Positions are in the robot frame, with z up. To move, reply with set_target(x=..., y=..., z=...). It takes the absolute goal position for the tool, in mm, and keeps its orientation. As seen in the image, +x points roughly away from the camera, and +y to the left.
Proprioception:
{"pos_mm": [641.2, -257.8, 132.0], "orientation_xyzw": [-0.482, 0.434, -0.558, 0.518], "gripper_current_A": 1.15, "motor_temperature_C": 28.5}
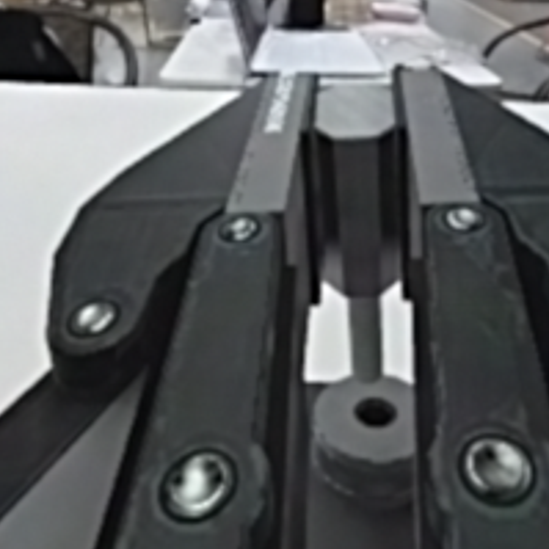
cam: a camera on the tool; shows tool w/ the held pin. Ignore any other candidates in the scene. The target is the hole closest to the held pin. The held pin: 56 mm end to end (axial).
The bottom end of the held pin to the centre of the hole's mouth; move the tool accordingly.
set_target(x=650.3, y=-260.1, z=117.2)
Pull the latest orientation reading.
[-0.482, 0.434, -0.558, 0.518]
